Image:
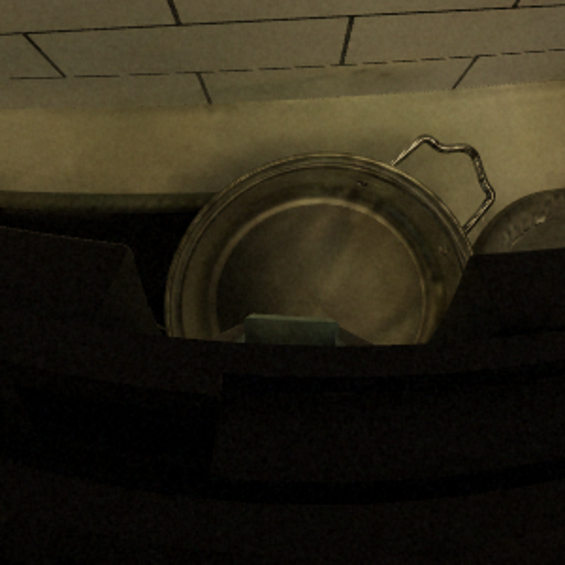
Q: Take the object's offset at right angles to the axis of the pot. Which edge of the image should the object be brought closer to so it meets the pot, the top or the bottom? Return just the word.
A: top

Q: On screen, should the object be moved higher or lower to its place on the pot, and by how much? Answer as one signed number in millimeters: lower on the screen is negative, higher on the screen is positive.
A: +14.2 mm

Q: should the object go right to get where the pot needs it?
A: yes

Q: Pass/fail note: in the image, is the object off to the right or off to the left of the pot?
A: Off to the left
